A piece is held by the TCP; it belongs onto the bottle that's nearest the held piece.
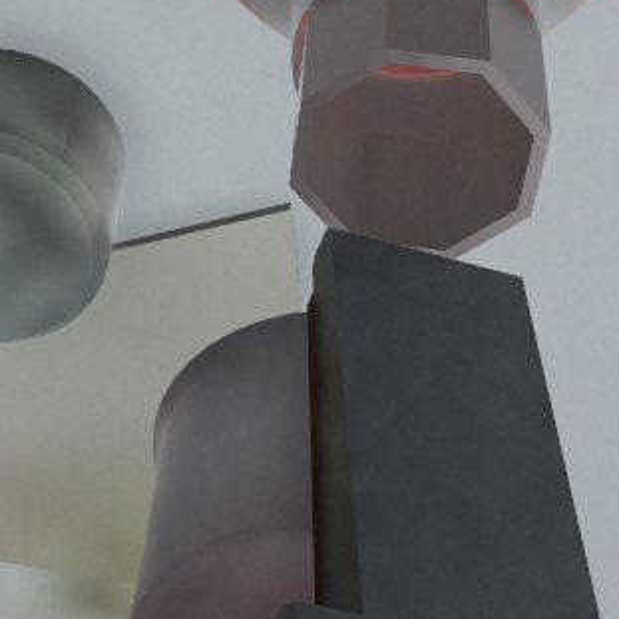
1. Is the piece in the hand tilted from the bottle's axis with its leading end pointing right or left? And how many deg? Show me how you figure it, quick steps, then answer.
Leading end at (345, 460)
10 mm back along its center line: (338, 551)
If it were straight, that would be at (341, 550)
The difference has a component of 2.7 px left
At about 13.08 px/mm, that's 2.7 / 13.08 = 0.2 mm
Its tail end leans asin(0.2 / 10) = 1° that way, so its leading end points right
Answer: right, 1°

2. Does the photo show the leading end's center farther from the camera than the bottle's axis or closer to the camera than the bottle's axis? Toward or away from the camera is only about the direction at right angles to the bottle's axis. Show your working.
Leading end at (345, 460), bottle at (416, 160)
Gap along the axis ≈ 32.4 mm
Pushed straight on, it lands at (355, 225)
Its miss has a component of 66.6 px farther from the camera
Scale that way ≈ 8.72 px/mm
Offset = 66.6 / 8.72 = 7.6 mm
Answer: farther

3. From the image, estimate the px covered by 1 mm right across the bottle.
10.9

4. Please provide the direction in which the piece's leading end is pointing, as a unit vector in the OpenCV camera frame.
[0.14, -0.59, 0.79]
